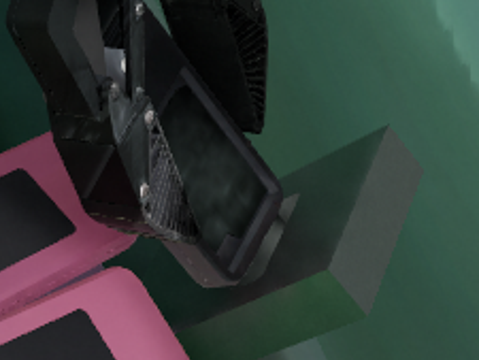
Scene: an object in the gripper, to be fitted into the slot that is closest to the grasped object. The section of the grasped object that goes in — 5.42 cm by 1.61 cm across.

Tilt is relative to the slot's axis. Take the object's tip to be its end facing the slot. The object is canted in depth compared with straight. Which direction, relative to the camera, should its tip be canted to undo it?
Toward the camera

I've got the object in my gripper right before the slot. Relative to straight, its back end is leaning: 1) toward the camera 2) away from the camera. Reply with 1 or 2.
1

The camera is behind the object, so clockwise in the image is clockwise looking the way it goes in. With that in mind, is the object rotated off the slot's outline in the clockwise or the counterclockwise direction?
It's rotated off in the clockwise direction.

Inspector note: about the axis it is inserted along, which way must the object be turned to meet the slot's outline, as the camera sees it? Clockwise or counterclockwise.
counterclockwise

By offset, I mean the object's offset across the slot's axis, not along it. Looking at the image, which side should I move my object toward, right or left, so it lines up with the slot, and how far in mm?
Right, 6.0 mm

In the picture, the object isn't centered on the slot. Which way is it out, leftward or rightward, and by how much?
Leftward, 6.0 mm

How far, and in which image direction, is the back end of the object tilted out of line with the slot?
2° to the right

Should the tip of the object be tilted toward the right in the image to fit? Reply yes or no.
yes
